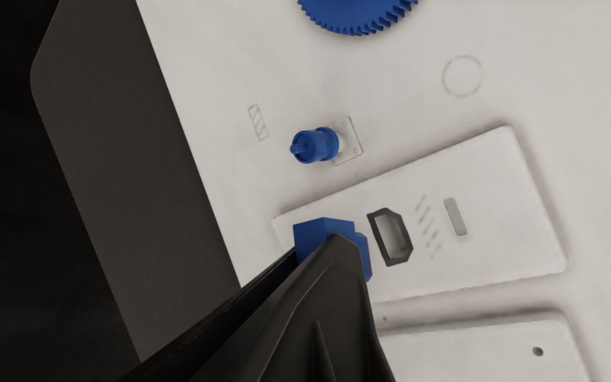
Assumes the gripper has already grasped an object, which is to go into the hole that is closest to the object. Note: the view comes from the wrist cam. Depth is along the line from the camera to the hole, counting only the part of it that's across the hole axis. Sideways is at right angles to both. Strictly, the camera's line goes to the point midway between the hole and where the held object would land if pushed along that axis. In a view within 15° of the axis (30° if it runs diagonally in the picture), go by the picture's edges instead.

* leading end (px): (359, 257)
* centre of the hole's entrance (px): (391, 236)
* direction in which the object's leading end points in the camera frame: [0.62, 0.14, 0.77]
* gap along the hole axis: 31.7 mm
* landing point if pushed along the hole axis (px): (399, 232)

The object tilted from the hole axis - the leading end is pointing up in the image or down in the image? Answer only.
down

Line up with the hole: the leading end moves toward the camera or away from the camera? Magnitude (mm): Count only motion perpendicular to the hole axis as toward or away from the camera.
away, 4.0 mm

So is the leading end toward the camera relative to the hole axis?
yes
